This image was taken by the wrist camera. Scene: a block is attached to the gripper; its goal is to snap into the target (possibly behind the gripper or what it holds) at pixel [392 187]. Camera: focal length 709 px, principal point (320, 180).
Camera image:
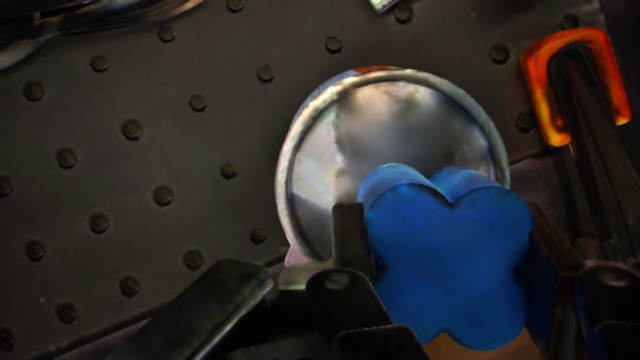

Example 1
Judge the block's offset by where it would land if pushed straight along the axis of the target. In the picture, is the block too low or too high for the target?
It's too low in the picture.

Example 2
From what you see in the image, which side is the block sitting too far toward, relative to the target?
The right

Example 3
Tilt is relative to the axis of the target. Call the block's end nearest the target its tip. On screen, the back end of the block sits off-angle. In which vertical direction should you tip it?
Down

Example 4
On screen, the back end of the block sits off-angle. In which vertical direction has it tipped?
Up

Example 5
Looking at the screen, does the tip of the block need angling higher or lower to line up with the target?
Higher
